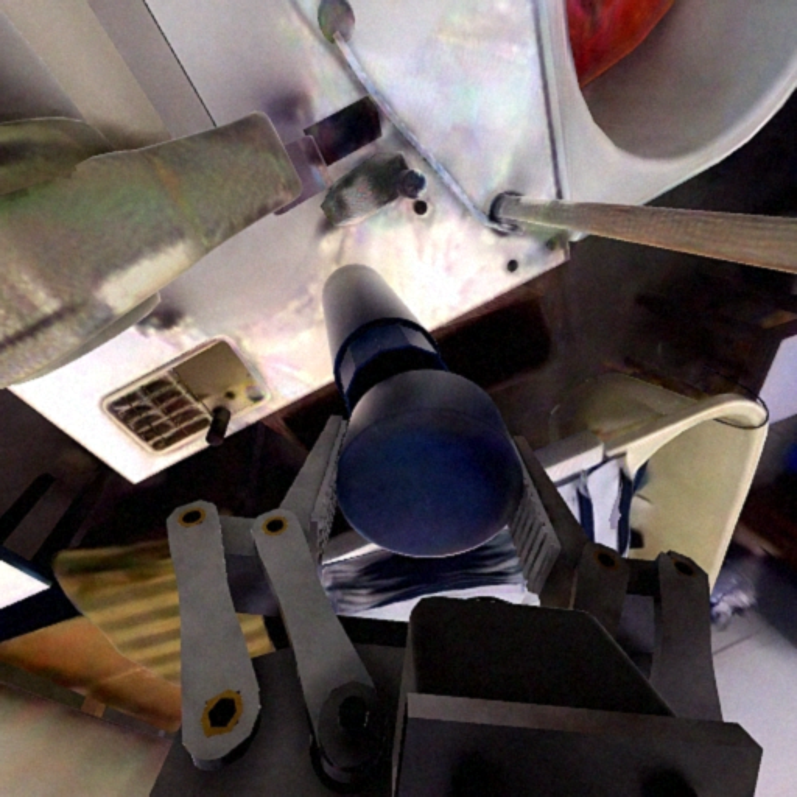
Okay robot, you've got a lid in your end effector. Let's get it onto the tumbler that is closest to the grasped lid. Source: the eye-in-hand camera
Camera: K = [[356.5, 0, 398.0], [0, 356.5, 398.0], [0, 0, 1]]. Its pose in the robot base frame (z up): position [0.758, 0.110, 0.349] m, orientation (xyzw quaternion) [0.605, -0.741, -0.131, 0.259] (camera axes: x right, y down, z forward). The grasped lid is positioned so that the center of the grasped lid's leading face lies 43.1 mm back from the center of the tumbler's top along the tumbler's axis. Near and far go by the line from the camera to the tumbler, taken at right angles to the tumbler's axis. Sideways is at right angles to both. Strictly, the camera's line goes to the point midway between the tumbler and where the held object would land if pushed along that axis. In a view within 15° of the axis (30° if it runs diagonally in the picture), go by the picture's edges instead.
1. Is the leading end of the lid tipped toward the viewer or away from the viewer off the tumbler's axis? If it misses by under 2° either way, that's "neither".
away
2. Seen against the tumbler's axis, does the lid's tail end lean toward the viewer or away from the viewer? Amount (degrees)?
toward, 9°
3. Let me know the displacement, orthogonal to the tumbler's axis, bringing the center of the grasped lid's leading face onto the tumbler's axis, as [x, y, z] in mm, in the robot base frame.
[-3.4, 0.8, 0.0]
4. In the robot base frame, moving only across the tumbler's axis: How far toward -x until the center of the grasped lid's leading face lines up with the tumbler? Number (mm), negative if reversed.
+3.4
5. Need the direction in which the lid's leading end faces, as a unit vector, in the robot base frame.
[-0.10, -0.24, -0.96]
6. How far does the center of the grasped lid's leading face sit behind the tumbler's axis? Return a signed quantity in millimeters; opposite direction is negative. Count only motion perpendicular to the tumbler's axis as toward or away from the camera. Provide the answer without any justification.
-3.1
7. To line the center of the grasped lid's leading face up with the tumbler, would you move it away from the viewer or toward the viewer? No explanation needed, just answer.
away
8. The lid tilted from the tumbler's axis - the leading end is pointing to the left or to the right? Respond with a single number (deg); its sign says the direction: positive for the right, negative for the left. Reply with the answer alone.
+12
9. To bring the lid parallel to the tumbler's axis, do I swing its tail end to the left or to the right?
right
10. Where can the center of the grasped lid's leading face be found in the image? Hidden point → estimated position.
[424, 440]
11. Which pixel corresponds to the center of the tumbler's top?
[400, 396]
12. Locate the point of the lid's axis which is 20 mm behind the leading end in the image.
[426, 469]
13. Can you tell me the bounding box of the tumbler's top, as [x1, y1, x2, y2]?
[344, 344, 452, 441]
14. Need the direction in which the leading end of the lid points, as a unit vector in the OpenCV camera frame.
[0.03, -0.46, 0.89]
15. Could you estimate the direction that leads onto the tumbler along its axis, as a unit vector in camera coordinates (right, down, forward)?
[-0.23, -0.51, 0.83]
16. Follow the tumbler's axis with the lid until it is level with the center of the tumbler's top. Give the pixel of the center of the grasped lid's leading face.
[401, 390]
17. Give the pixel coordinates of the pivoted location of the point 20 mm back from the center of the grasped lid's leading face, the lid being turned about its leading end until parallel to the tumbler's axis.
[440, 471]
